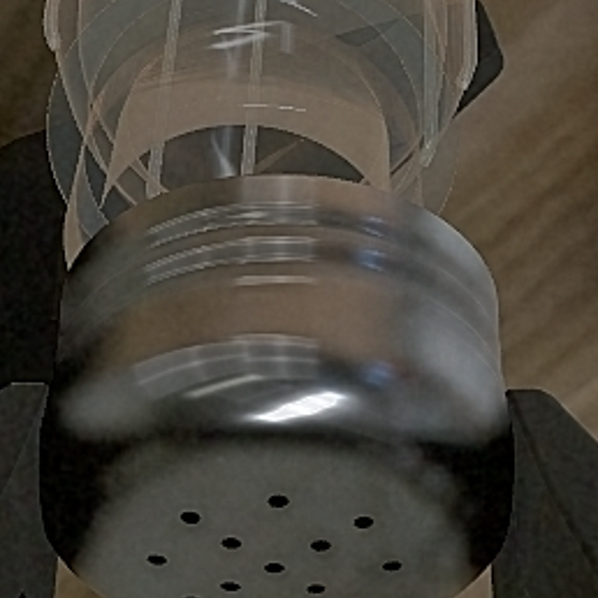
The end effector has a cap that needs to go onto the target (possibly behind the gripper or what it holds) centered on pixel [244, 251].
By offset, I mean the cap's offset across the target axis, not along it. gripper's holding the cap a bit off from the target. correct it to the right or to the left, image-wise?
to the left
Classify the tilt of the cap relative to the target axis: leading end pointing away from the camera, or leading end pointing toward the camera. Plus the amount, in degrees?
13° toward
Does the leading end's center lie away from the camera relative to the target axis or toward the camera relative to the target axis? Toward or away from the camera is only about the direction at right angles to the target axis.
toward
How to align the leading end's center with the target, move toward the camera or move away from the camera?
away
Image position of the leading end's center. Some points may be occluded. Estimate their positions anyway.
(279, 318)
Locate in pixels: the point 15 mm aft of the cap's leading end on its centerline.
(276, 488)
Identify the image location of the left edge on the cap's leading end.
(61, 309)
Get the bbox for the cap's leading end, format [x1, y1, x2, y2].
[62, 171, 496, 438]
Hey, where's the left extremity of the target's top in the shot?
(61, 239)
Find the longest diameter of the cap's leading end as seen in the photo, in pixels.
435
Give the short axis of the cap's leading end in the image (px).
267
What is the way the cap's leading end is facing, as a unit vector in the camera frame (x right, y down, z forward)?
[0.01, -0.74, 0.67]
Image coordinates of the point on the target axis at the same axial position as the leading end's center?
(237, 333)
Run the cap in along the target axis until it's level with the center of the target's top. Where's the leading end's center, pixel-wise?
(283, 236)
